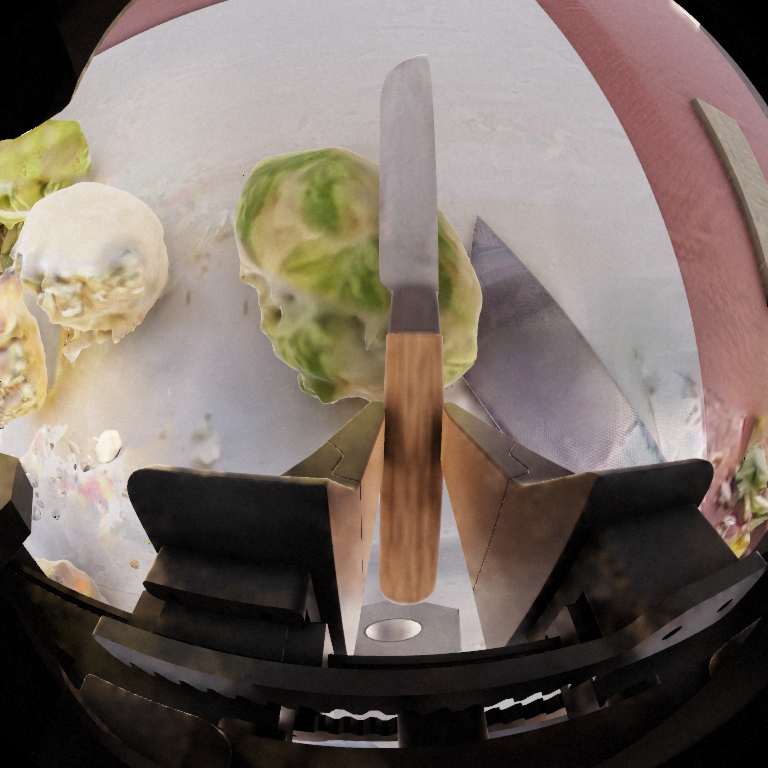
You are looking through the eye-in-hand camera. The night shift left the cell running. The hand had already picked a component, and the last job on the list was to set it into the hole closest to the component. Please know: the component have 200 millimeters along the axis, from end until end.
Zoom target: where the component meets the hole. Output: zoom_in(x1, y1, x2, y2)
zoom_in(190, 378, 580, 768)
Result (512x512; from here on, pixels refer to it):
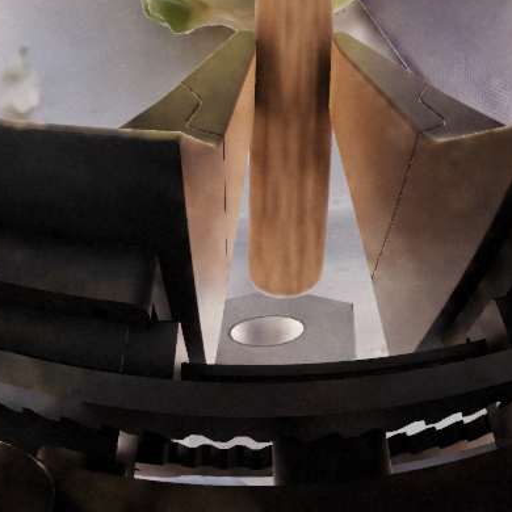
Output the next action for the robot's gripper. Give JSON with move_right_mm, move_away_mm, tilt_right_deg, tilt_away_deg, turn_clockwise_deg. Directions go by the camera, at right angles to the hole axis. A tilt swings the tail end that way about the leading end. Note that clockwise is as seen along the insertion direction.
{"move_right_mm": -6.7, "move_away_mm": 11.7, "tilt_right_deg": -5, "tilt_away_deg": 15, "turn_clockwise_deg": 0}
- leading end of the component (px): (284, 285)
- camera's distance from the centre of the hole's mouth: 16.5 cm
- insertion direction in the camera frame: [0.09, 0.99, -0.10]
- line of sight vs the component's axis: 47°
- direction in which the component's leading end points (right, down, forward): [0.00, 0.99, 0.15]
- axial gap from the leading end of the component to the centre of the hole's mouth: 23.7 mm
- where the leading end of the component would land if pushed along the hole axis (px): (290, 348)
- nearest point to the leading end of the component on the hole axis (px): (261, 270)
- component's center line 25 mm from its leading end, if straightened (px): (278, 208)
